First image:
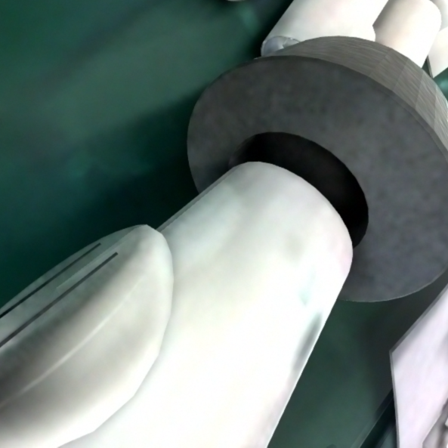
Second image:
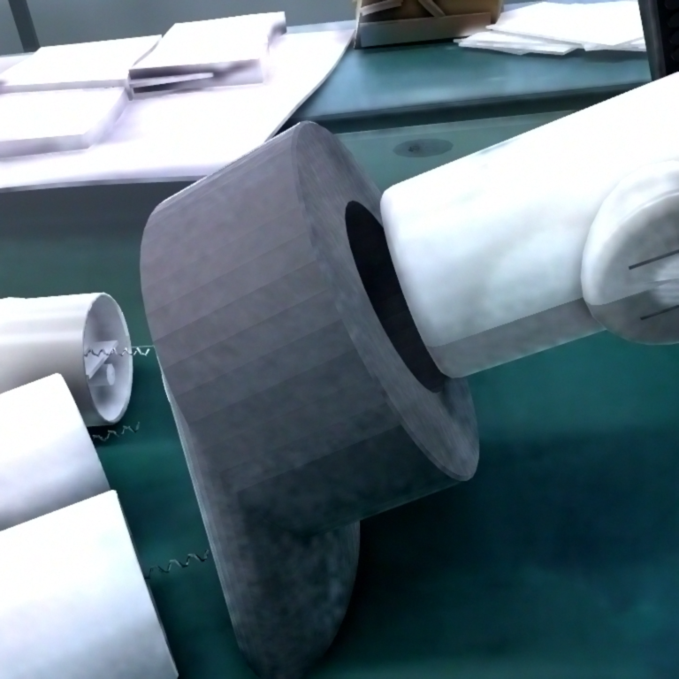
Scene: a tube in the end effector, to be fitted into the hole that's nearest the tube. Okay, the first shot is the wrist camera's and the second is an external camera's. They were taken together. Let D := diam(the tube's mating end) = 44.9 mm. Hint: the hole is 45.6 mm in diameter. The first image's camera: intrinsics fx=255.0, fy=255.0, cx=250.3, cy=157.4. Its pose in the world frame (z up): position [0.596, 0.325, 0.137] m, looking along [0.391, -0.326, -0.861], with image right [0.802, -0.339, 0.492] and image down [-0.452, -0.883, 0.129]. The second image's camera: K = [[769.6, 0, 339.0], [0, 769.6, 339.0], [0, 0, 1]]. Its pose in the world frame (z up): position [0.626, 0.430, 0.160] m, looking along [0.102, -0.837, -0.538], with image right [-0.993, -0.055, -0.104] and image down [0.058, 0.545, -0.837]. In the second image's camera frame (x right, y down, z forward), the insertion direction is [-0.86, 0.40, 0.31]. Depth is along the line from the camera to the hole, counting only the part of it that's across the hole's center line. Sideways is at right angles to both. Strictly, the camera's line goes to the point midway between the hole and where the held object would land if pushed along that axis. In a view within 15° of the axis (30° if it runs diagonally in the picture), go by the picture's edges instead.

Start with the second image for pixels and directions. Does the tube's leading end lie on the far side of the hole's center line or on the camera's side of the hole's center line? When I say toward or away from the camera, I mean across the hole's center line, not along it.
Far side
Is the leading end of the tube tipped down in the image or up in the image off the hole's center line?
Up
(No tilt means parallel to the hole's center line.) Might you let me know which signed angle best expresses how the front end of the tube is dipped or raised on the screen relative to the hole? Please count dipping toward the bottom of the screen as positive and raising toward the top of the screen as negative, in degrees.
-5°
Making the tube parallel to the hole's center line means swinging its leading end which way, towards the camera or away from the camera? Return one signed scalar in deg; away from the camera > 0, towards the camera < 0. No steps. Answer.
5
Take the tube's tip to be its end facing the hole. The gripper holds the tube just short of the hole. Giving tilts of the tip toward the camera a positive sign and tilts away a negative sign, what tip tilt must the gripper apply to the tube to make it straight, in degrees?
-5°
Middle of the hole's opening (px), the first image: (288, 200)
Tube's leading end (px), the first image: (283, 219)
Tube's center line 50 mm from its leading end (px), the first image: (145, 389)
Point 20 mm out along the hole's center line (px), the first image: (254, 247)
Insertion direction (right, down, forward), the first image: [0.53, -0.46, 0.71]
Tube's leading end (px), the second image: (412, 287)
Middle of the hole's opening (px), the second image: (397, 295)
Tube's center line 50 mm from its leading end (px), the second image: (637, 205)
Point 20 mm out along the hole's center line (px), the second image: (482, 256)
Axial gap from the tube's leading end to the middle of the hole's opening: 2.6 mm
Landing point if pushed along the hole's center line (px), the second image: (402, 291)
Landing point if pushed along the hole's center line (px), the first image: (286, 214)
